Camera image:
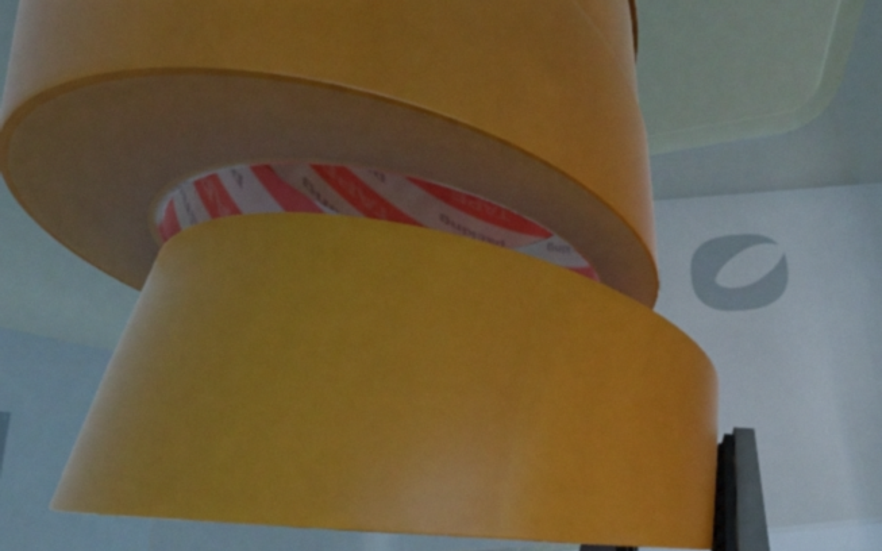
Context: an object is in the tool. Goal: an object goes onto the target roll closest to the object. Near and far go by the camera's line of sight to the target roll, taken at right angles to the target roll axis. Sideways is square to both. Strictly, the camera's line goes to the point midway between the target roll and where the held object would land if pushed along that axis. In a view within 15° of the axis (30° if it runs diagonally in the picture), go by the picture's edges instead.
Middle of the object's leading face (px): (499, 375)
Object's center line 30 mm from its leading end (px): (474, 508)
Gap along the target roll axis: 17.4 mm
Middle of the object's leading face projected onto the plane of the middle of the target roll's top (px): (497, 304)

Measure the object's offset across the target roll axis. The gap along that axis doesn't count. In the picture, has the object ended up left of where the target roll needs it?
No

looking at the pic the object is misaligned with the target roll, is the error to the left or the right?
to the right

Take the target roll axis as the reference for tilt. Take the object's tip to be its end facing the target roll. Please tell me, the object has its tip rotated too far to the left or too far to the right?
Too far to the right.

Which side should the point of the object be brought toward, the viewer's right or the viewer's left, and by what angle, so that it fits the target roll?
The viewer's left, 10.3°

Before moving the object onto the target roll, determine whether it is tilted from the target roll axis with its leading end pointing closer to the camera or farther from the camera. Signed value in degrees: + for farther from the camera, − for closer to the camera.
0.8

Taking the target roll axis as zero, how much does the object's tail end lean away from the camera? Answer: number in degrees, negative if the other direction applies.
-0.8
